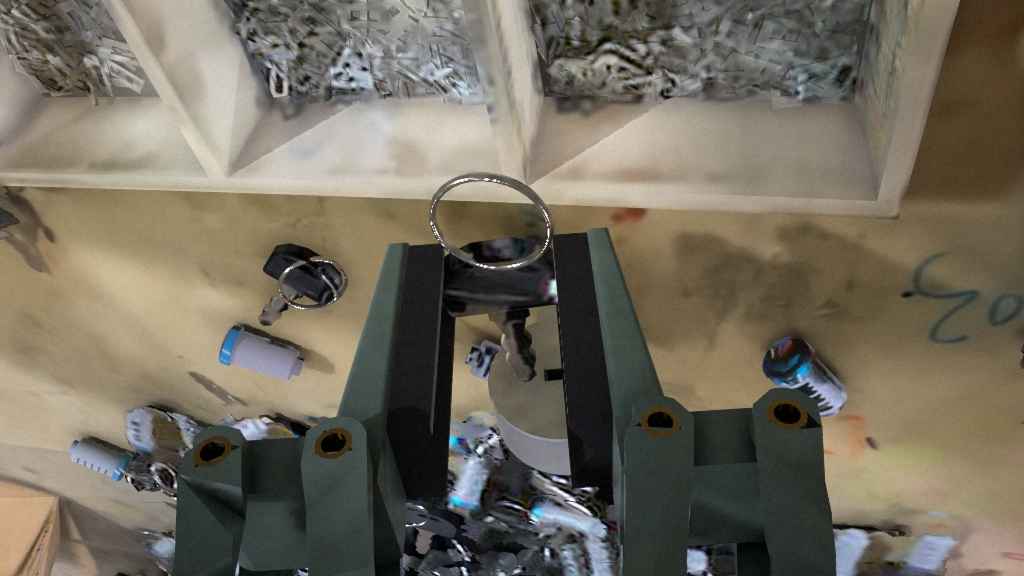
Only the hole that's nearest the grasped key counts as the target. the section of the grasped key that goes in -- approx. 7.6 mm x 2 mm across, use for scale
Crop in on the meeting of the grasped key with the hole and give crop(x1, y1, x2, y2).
crop(460, 280, 650, 470)
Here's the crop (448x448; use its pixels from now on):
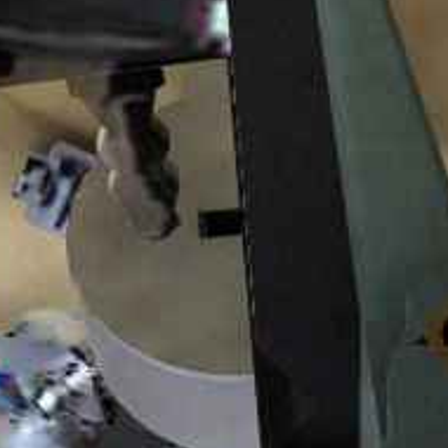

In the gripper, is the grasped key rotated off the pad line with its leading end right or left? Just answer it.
right

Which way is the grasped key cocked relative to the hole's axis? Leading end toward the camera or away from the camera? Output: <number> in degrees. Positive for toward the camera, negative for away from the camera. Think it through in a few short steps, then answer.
Leading end at (157, 232)
30 mm back along its center line: (117, 82)
If it were straight, that would be at (117, 57)
The difference has a component of 23.3 px toward the camera
At about 7.55 px/mm, that's 23.3 / 7.55 = 3.1 mm
Its rear end leans asin(3.1 / 30) = 6° that way, so its leading end points away from the camera
=> -6

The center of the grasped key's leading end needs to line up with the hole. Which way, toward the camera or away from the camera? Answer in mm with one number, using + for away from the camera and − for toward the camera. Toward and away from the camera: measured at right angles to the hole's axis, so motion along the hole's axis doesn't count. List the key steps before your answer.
Leading end at (157, 232), hole at (242, 221)
Gap along the axis ≈ 12.0 mm
Pushed straight in, it lands at (171, 291)
Its miss has a component of 55.4 px toward the camera
Scale that way ≈ 6.99 px/mm
Offset = 55.4 / 6.99 = 7.9 mm
=> +7.9
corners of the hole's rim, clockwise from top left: (204, 212), (279, 205), (281, 229), (205, 236)
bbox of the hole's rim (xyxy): [204, 205, 281, 236]
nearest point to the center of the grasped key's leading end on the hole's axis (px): (231, 160)
